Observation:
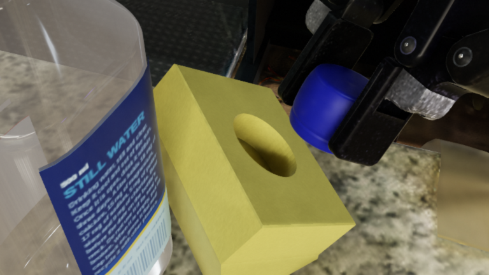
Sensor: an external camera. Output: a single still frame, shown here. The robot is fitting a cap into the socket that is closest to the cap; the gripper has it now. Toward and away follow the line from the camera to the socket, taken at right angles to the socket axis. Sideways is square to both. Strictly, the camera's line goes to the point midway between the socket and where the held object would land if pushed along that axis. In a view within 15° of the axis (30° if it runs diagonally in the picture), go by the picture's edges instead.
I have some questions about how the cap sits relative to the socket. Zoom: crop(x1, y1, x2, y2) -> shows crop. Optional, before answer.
crop(190, 0, 460, 270)
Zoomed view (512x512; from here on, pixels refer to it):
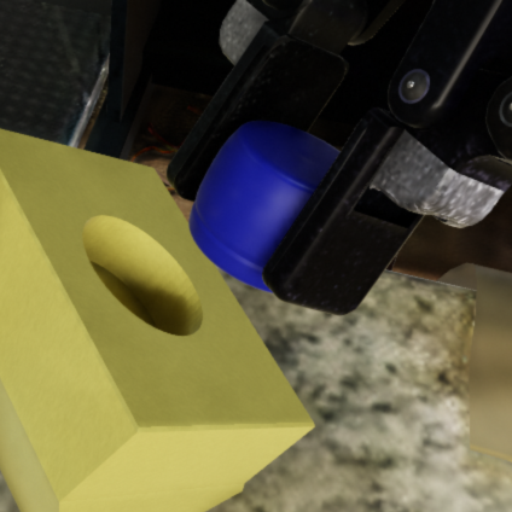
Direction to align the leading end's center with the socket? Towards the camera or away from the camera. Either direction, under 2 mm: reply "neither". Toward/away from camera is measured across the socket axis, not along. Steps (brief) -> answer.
Leading end at (253,253), socket at (144,273)
Gap along the axis ≈ 26.5 mm
Pushed straight in, it lands at (168,332)
Its miss has a component of 23.2 px towards the camera
Scale that way ≈ 2.09 px/mm
Offset = 23.2 / 2.09 = 11.1 mm
Answer: away
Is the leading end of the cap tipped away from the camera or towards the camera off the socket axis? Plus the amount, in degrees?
away, 5 deg
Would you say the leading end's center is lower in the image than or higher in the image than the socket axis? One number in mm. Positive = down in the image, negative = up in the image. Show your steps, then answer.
Leading end at (253,253), socket at (144,273)
Gap along the axis ≈ 26.5 mm
Pushed straight in, it lands at (168,332)
Its miss has a component of 59.5 px down in the image
Scale that way ≈ 4.6 px/mm
Offset = 59.5 / 4.6 = 12.9 mm
Answer: 12.9
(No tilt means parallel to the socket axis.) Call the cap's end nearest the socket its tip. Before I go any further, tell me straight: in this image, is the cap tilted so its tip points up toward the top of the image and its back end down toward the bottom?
No
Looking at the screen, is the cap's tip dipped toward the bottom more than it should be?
Yes
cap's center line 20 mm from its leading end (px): (297,170)
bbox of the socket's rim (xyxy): [82, 215, 202, 335]
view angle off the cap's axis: 64 deg
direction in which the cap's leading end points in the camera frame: [-0.36, 0.79, 0.50]
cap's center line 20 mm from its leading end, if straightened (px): (323,186)
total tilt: 17 deg
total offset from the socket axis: 17.0 mm
